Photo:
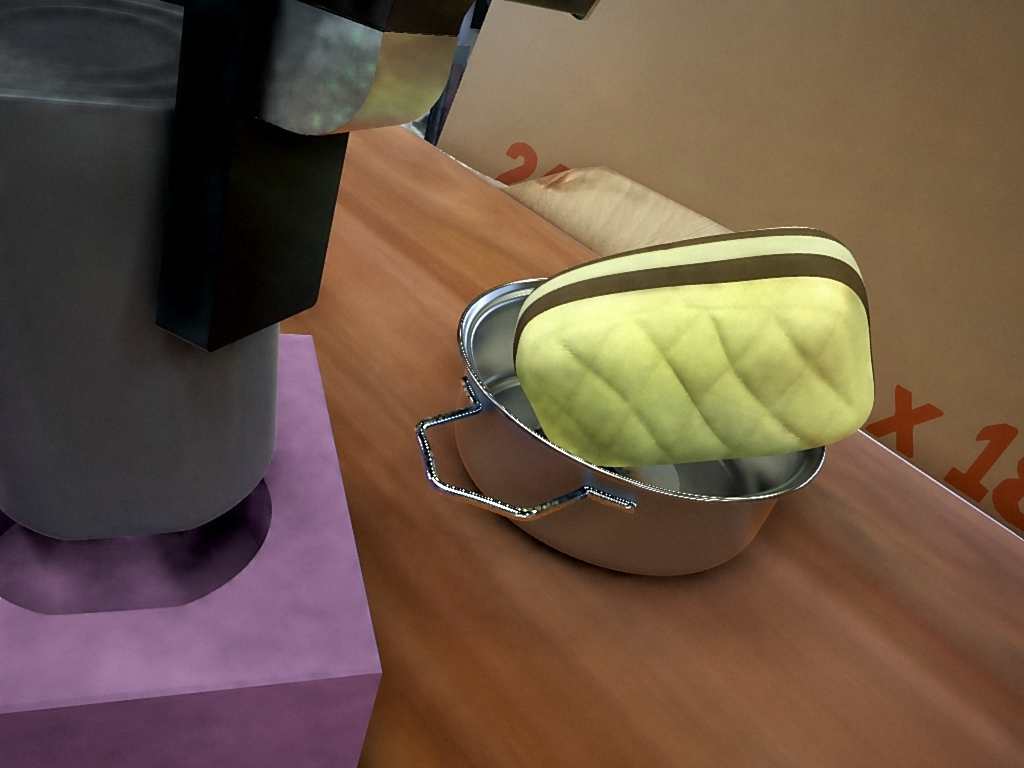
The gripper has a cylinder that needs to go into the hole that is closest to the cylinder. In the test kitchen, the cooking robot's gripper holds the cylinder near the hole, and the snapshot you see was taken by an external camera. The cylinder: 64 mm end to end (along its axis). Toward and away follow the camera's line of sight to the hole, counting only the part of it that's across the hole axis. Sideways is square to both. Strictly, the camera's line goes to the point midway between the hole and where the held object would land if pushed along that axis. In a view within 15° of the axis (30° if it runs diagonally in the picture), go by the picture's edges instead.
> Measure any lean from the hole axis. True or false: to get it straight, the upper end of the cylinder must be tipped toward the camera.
False
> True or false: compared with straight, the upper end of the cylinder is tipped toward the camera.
True
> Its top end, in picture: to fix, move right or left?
right
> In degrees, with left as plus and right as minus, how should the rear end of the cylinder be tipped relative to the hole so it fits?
-5.0°
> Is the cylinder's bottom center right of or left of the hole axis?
right
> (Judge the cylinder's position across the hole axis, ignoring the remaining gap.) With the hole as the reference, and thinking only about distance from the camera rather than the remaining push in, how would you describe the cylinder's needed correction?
Closer to the camera
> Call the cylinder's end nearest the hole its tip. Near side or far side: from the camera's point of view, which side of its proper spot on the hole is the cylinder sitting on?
Far side
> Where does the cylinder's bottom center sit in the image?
[137, 440]
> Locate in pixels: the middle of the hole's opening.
[126, 507]
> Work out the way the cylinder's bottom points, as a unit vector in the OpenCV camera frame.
[-0.20, 0.76, 0.62]
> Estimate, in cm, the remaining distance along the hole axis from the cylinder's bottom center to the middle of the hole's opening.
0.69 cm
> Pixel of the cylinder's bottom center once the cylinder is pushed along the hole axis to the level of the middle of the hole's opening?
[136, 473]
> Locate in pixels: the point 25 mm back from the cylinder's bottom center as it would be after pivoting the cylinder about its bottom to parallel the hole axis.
[138, 305]
